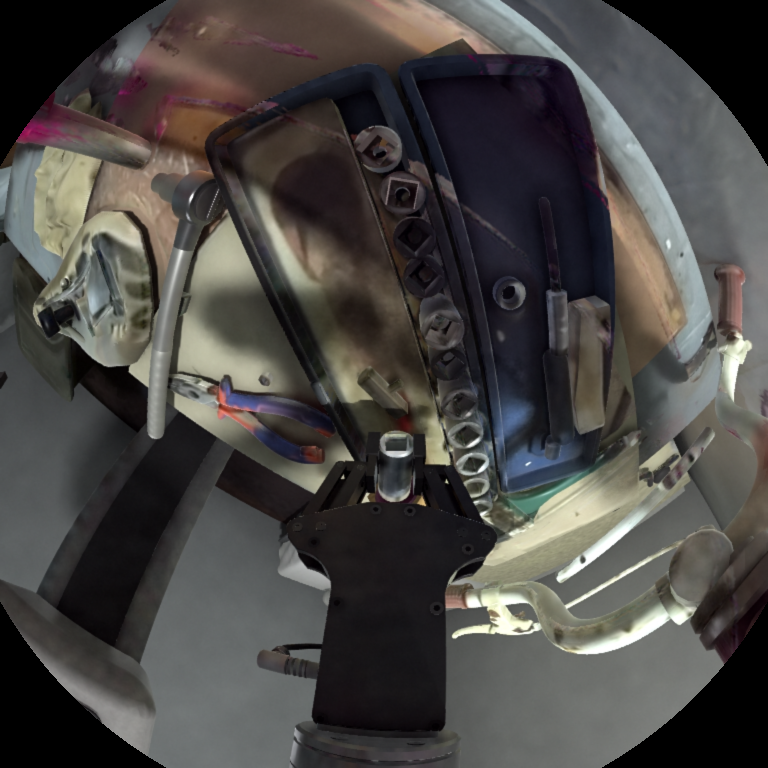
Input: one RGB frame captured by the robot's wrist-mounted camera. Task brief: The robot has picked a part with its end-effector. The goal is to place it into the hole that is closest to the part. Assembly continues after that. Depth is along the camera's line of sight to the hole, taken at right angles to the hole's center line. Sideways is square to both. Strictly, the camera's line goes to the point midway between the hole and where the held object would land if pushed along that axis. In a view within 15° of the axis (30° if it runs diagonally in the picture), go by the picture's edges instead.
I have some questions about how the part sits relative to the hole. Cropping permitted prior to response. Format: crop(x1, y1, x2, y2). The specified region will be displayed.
crop(330, 440, 450, 560)
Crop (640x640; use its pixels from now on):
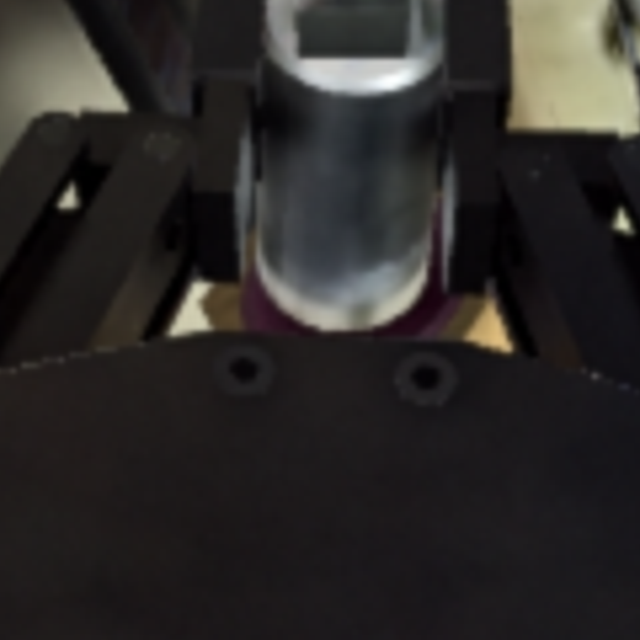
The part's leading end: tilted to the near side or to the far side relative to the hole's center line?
far side
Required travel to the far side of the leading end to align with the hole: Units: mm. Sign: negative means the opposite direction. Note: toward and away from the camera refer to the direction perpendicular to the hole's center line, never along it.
+0.2
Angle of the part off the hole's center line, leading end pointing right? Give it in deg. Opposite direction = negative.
-19.3
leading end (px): x=342, y=264
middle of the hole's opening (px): x=354, y=279
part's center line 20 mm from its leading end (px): x=348, y=164
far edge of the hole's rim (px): x=314, y=214
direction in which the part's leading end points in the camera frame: [-0.01, 0.82, 0.57]
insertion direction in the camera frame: [0.37, 0.79, 0.50]
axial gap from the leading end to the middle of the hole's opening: 3.9 mm
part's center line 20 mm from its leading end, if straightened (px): x=282, y=166
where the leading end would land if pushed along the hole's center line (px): x=353, y=281
